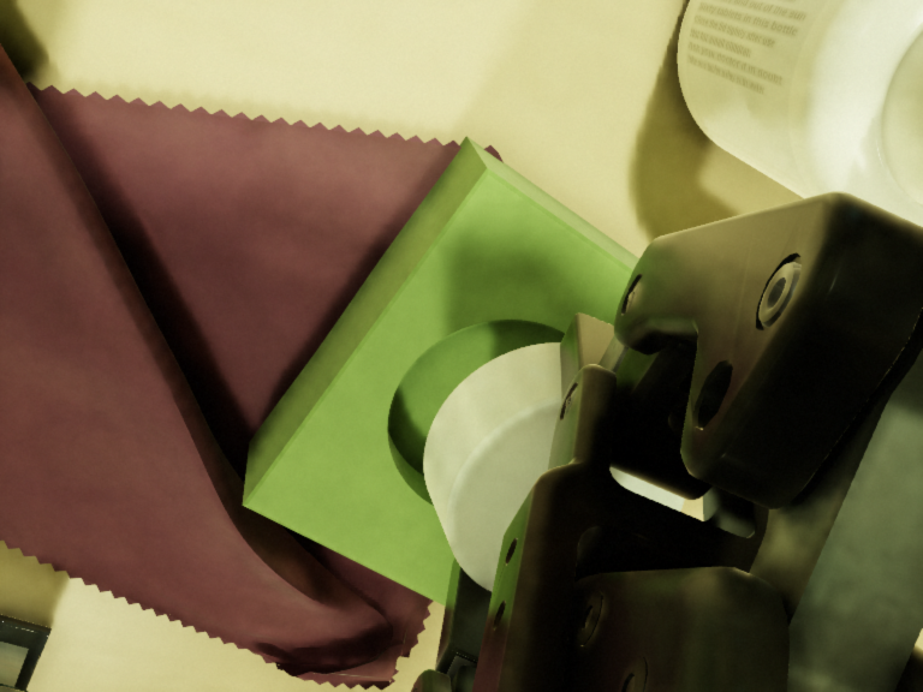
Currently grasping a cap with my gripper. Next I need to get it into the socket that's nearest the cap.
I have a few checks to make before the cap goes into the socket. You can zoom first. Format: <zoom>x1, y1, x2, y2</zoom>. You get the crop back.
<zoom>270, 80, 770, 580</zoom>
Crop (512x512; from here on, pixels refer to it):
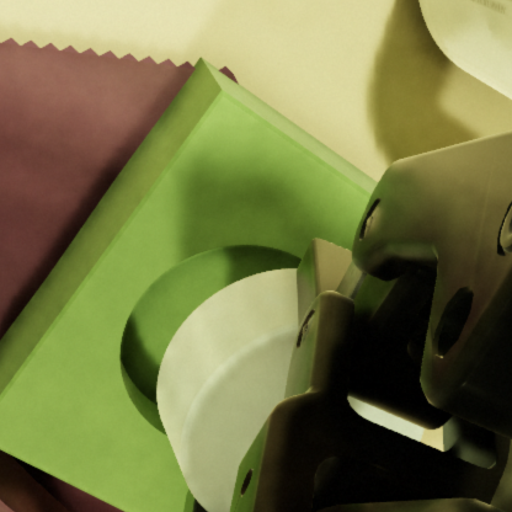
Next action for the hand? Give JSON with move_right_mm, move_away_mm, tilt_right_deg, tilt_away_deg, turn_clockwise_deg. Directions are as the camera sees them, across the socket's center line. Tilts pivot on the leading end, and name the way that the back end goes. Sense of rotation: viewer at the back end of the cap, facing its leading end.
{"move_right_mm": -5.2, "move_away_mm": 6.2, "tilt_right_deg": -5, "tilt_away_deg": -5, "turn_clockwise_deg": 0}
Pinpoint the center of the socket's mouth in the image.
(236, 352)
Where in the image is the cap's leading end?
(274, 376)
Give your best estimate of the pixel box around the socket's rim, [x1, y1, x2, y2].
[120, 244, 348, 450]
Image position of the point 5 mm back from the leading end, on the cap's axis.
(283, 391)
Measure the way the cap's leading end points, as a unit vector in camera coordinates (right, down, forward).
[-0.25, -0.44, 0.86]
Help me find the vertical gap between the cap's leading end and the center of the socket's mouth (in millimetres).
23.3 mm
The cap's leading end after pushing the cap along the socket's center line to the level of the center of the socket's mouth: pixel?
(250, 318)
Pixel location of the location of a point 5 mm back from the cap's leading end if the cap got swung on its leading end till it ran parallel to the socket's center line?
(280, 390)
